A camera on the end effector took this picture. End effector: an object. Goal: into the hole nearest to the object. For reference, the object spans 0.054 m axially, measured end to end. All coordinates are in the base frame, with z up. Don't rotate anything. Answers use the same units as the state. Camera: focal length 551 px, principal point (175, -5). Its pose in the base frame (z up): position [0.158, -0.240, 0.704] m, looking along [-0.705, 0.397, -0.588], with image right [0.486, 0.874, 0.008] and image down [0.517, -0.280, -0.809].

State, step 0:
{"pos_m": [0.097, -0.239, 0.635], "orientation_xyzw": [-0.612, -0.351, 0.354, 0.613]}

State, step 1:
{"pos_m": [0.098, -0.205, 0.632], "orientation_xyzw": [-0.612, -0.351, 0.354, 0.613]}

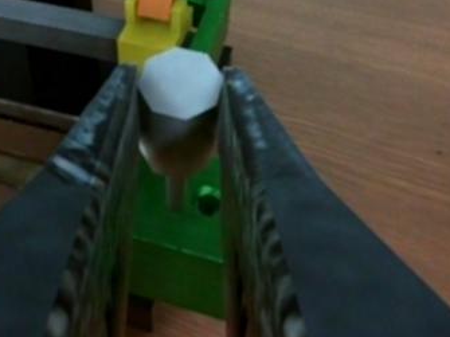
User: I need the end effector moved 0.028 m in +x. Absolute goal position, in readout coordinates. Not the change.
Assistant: [0.126, -0.205, 0.632]
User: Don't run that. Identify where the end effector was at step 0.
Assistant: [0.097, -0.239, 0.635]
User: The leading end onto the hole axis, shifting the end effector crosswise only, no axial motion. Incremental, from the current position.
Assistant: [0.001, 0.009, 0.000]
